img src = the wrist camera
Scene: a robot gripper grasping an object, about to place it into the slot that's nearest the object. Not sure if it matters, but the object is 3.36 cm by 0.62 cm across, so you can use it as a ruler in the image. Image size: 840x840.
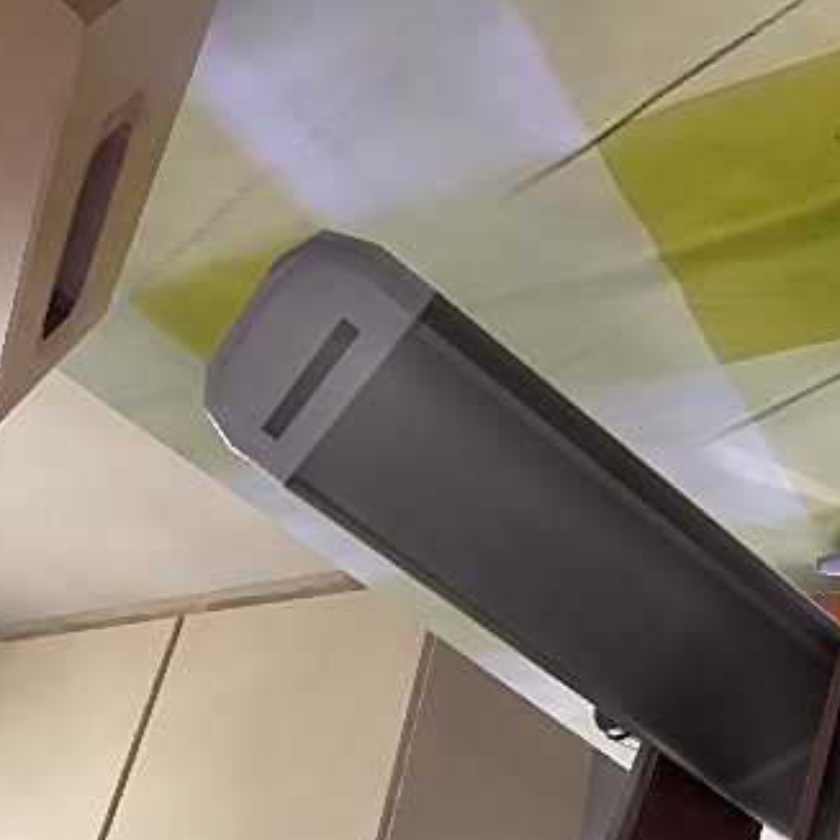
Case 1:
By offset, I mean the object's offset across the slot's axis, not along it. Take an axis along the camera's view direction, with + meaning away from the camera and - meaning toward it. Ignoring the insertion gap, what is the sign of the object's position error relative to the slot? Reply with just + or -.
+

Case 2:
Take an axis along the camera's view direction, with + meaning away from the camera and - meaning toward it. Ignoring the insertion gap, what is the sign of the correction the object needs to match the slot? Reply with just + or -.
-

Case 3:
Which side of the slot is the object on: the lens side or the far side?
the far side

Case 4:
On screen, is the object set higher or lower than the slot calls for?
higher
